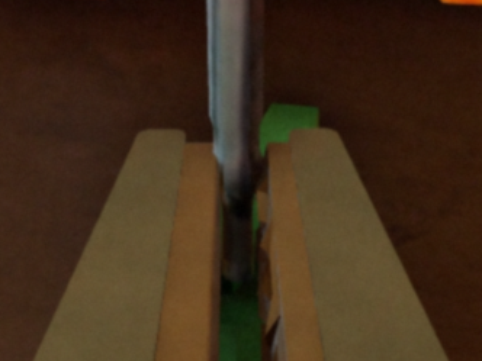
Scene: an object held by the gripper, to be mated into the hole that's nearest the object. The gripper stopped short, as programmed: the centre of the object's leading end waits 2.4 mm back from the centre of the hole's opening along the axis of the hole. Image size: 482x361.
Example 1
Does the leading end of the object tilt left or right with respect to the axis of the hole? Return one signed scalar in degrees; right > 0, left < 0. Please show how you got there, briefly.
Leading end at (237, 275)
20 mm back along its center line: (235, 71)
If it were straight, that would be at (233, 71)
The difference has a component of 2.6 px right
At about 12.19 px/mm, that's 2.6 / 12.19 = 0.2 mm
Its tail end leans asin(0.2 / 20) = 1° that way, so its leading end points left
So: -1
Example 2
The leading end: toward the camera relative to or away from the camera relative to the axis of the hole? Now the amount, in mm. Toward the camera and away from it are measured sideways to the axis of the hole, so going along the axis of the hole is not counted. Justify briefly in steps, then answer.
Leading end at (237, 275), hole at (216, 276)
Gap along the axis ≈ 2.4 mm
Pushed straight in, it lands at (238, 296)
Its miss has a component of 20.6 px toward the camera
Scale that way ≈ 6.86 px/mm
Offset = 20.6 / 6.86 = 3.0 mm
So: Toward, 3.0 mm
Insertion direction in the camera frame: [0.04, 0.94, 0.34]
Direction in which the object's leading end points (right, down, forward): [0.02, 0.94, 0.33]
